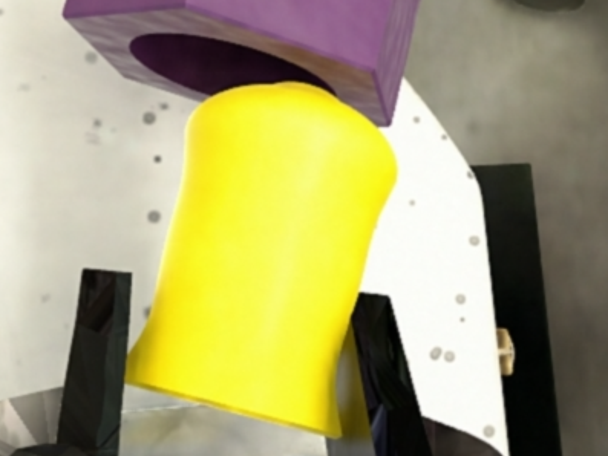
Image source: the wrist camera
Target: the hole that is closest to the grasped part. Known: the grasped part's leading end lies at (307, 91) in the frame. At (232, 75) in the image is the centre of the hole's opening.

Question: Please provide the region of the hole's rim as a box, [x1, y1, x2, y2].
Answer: [129, 33, 336, 112]
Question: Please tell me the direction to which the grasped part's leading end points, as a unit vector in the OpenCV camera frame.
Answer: [0.25, -0.94, 0.23]
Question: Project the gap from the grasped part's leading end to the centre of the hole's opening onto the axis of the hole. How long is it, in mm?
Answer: 2 mm
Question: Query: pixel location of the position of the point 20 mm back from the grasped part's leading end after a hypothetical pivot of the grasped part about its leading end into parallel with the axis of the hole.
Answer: (275, 215)
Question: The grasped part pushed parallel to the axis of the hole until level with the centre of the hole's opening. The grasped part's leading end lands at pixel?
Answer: (310, 78)
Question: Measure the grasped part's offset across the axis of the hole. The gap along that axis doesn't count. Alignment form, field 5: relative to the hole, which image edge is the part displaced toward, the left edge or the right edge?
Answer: Right edge
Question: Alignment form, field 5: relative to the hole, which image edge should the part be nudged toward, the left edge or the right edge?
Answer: Left edge
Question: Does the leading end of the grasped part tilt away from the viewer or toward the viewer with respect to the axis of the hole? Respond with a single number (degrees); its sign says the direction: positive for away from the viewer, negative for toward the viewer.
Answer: 3
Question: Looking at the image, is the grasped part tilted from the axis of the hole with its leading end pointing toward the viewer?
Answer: no
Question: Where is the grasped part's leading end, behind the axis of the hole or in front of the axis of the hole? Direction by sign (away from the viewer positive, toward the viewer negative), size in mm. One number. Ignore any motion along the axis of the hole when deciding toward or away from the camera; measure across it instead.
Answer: -9
